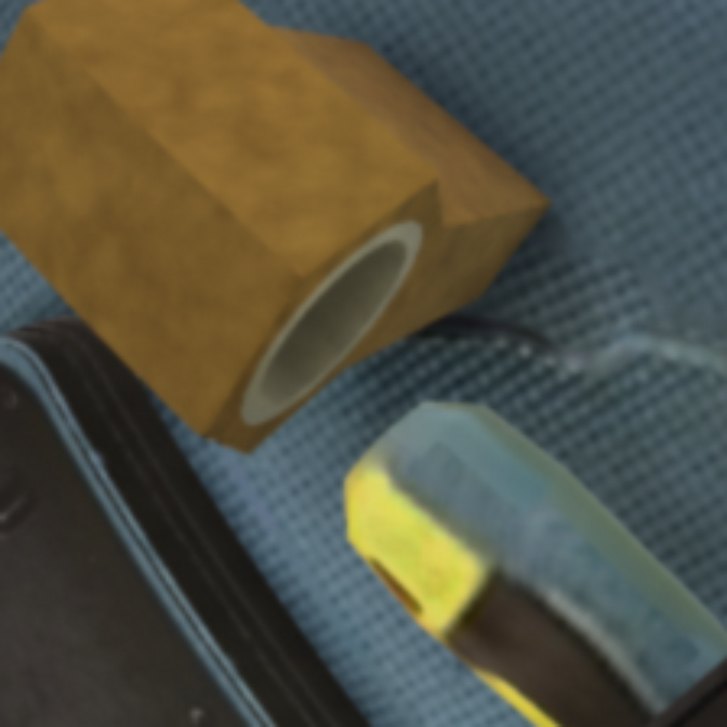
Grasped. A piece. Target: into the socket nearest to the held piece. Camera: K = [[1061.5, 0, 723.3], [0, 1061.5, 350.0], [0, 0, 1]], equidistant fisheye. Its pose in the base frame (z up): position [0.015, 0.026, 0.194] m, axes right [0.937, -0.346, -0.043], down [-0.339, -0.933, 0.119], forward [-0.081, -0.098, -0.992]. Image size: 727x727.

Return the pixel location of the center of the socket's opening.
(334, 324)
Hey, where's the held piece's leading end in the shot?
(379, 437)
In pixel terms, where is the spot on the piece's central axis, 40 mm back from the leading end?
(628, 673)
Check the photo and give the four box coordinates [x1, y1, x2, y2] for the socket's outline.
[258, 239, 407, 407]
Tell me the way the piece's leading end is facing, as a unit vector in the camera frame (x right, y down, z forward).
[-0.72, -0.69, -0.04]
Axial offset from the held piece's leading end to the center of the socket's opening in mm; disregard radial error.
14.1 mm
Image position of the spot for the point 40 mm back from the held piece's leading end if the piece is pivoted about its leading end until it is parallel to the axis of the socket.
(643, 657)
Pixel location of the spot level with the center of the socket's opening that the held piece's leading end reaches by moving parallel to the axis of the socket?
(293, 358)
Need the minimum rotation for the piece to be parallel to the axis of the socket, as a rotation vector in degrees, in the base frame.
[0, 0, 4]
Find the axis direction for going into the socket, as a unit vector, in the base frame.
[-0.49, 0.87, 0.00]
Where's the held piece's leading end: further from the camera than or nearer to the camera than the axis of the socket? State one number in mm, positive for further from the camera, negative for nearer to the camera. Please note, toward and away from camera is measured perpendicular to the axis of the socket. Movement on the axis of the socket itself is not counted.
-4.1
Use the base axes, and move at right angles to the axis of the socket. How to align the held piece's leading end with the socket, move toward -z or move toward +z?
-z
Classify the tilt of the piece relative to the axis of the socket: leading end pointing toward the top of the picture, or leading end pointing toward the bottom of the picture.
Up
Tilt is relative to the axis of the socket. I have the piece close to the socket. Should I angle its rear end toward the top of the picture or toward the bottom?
Top
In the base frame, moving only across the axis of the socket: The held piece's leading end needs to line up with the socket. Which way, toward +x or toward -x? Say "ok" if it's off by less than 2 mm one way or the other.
+x
